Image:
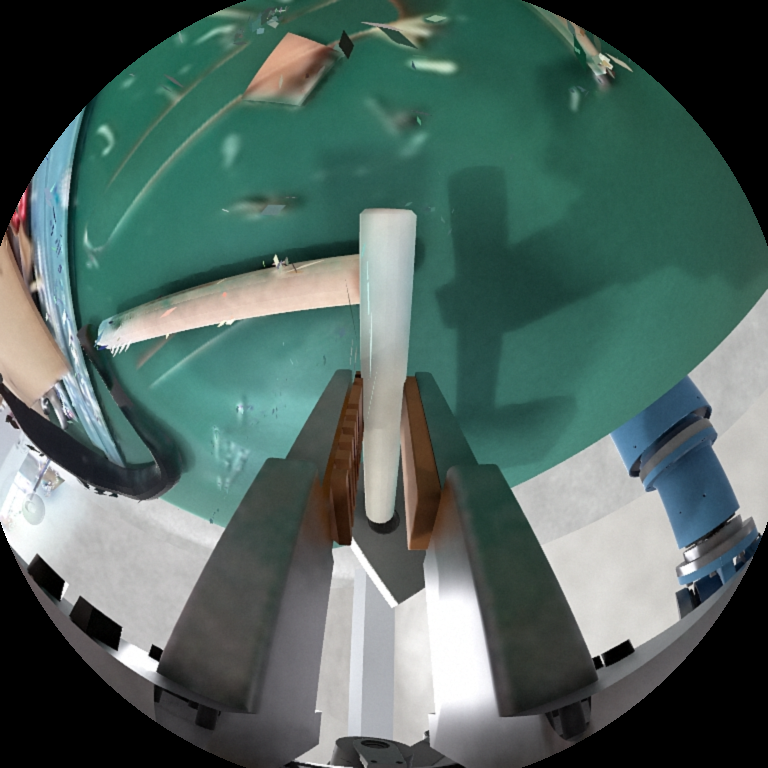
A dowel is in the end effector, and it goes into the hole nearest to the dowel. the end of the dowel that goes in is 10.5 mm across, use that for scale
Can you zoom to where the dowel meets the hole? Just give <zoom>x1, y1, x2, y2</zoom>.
<zoom>340, 450, 440, 550</zoom>
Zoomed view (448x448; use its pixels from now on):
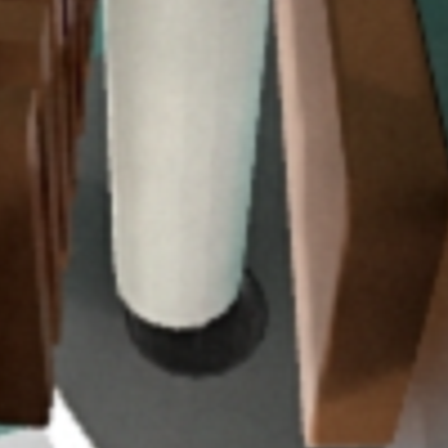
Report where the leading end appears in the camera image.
[178, 279]
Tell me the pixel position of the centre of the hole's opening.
[196, 312]
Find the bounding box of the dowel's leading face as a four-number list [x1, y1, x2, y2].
[115, 228, 241, 333]
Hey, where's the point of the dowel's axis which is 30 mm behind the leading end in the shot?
[184, 56]
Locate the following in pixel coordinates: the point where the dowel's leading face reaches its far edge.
[181, 228]
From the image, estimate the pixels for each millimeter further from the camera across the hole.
10.7
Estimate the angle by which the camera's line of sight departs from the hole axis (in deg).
19°
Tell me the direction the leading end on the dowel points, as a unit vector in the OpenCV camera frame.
[-0.03, 0.83, 0.55]
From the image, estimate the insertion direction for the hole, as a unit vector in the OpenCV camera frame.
[-0.02, 0.73, 0.68]
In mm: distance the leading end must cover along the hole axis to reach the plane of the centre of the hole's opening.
1.5 mm
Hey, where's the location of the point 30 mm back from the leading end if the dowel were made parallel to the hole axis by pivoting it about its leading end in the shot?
[183, 117]
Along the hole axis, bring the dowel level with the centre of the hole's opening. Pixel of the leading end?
[178, 286]
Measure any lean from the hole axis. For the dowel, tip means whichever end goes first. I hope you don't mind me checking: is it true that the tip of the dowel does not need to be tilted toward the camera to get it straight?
Yes
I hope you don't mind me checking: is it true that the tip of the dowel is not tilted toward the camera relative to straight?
No
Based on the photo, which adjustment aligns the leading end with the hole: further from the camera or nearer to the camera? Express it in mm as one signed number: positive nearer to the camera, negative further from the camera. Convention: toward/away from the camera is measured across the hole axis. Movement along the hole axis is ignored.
2.4
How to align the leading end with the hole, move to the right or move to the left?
right
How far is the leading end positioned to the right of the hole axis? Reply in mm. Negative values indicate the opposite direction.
-1.7
